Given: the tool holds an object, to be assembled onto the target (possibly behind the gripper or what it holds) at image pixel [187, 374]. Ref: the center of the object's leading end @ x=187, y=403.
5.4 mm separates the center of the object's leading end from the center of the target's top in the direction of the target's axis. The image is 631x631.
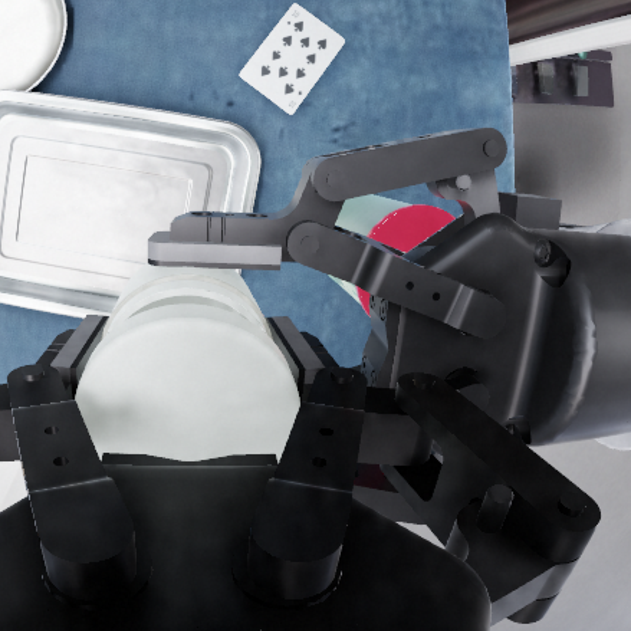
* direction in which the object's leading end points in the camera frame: [-0.03, -0.22, 0.97]
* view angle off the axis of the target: 24°
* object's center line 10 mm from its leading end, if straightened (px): x=187, y=423
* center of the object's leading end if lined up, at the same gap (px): x=187, y=383
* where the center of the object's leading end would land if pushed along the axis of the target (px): x=187, y=394
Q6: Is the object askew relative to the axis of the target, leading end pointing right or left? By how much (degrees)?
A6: 0°
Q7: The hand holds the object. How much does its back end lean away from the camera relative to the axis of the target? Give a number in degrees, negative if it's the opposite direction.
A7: 3
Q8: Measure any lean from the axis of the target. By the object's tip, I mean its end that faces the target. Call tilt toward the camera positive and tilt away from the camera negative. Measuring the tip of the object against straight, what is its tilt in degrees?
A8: +3°
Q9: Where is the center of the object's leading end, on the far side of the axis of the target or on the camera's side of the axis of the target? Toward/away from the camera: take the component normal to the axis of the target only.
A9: far side
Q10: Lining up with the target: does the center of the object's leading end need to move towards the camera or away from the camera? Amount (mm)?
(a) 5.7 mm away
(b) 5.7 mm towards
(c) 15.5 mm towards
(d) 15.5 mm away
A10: b
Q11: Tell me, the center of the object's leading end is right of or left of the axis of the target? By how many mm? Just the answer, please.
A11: 0.0 mm
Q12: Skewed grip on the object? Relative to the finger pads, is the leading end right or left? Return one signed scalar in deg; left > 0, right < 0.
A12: 0
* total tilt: 3°
